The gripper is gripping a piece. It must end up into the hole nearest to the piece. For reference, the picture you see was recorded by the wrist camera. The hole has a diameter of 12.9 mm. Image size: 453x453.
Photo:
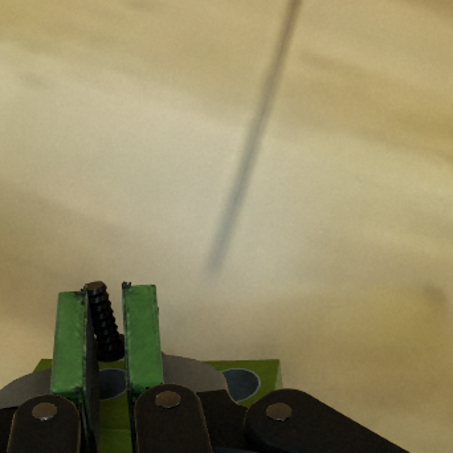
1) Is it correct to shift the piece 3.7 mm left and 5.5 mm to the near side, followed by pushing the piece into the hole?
No. That move goes the wrong way. Swing the piece's rear end 6° to the near side, pivoting on its leading end. Move the piece 3.7 mm left and 5.5 mm to the far side. Then push it straight in.

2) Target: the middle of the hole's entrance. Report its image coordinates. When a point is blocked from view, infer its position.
(105, 383)

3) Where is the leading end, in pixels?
(113, 356)

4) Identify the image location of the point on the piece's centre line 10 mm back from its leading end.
(103, 321)

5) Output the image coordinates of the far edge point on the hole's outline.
(101, 370)

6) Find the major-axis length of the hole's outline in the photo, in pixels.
49 px

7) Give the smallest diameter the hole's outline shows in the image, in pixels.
28 px

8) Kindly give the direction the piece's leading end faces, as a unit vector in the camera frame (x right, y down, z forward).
[0.23, 0.96, 0.15]

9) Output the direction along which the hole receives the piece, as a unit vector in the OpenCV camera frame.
[0.20, 0.95, 0.26]

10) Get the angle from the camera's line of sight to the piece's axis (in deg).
62°

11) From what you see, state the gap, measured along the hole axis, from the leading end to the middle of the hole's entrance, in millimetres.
11.4 mm

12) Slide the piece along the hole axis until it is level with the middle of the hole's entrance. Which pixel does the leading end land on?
(122, 392)
